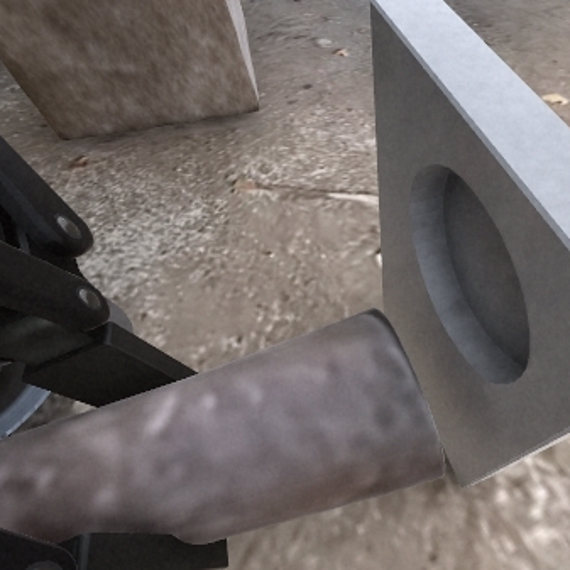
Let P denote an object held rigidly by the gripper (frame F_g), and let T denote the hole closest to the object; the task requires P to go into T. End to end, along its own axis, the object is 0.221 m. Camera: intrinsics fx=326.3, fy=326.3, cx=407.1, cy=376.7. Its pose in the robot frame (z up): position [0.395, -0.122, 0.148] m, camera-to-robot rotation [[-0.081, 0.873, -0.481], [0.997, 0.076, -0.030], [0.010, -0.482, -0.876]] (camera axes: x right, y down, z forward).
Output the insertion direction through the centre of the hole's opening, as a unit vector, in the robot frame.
[-0.45, 0.89, 0.00]

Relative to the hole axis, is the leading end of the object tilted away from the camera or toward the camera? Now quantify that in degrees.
1° toward

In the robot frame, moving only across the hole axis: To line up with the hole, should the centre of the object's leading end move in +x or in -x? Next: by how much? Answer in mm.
6.6 mm -x

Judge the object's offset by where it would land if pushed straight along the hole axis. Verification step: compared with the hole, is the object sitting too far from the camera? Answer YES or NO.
YES

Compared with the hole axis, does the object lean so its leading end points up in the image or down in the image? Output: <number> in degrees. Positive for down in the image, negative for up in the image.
0

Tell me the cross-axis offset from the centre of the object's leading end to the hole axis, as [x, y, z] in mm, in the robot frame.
[-6.6, -3.4, 32.9]

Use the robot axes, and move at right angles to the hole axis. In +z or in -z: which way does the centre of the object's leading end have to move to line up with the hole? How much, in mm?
32.9 mm +z

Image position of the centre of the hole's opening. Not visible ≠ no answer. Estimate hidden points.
(456, 277)

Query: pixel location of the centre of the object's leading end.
(406, 387)

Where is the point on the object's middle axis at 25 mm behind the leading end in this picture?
(327, 415)

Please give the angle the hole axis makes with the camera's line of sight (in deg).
66

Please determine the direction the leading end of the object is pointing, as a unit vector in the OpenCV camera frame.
[0.93, -0.33, 0.18]

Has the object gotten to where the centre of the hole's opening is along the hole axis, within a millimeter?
No

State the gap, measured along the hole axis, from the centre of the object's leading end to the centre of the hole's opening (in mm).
15.4

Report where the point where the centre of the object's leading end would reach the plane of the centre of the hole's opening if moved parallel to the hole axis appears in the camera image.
(452, 371)
